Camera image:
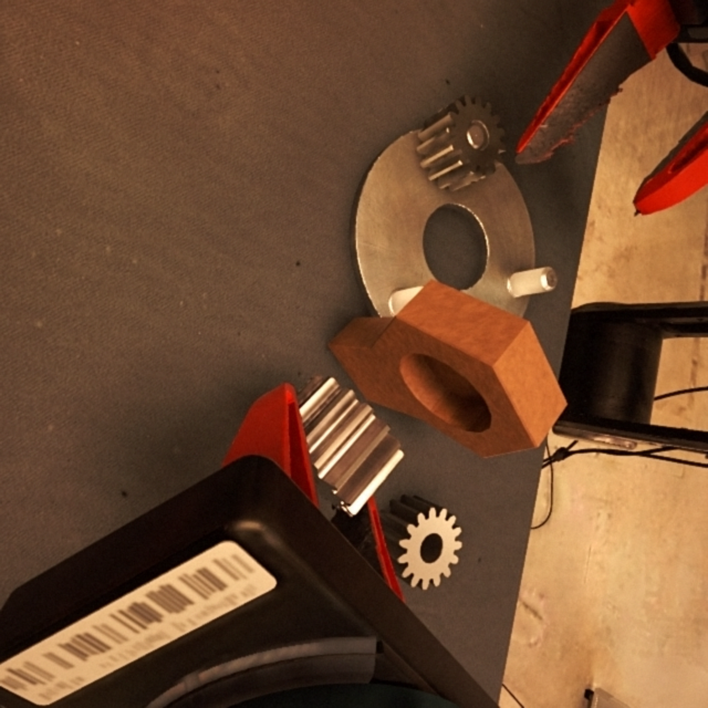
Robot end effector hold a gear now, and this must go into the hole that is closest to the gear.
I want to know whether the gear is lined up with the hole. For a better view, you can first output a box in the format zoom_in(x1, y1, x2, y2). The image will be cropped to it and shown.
zoom_in(210, 180, 520, 490)
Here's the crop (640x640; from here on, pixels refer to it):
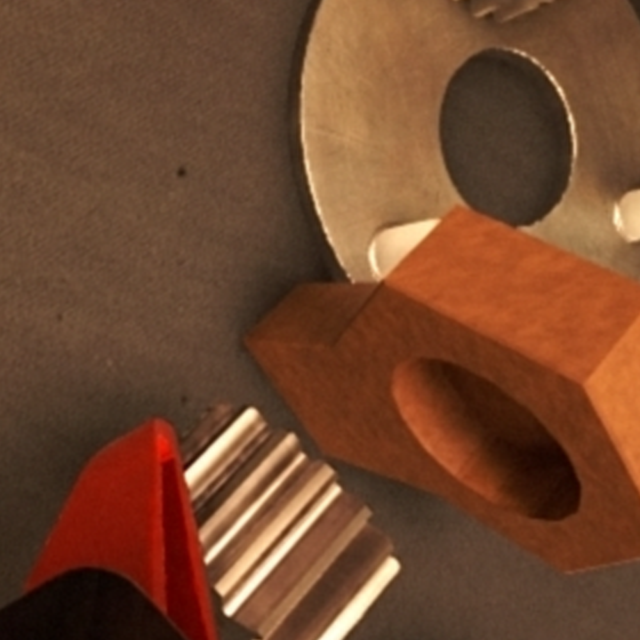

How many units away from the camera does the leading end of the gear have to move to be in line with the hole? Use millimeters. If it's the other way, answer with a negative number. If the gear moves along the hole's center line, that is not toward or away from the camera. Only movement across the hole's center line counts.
11.4

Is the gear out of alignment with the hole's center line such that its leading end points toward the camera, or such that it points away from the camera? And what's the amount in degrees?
0 degrees

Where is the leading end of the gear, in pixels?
(301, 489)

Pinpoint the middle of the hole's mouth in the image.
(481, 441)

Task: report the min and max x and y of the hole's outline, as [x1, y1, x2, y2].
[391, 357, 581, 520]

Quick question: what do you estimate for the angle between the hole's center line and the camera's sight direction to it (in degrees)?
64 degrees

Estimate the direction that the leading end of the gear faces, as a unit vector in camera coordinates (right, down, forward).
[0.65, -0.66, 0.37]

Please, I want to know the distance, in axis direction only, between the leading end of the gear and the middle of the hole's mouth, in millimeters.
34.5 mm

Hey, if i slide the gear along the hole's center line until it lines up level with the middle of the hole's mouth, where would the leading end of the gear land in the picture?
(422, 356)

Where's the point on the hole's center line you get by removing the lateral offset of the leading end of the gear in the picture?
(369, 575)
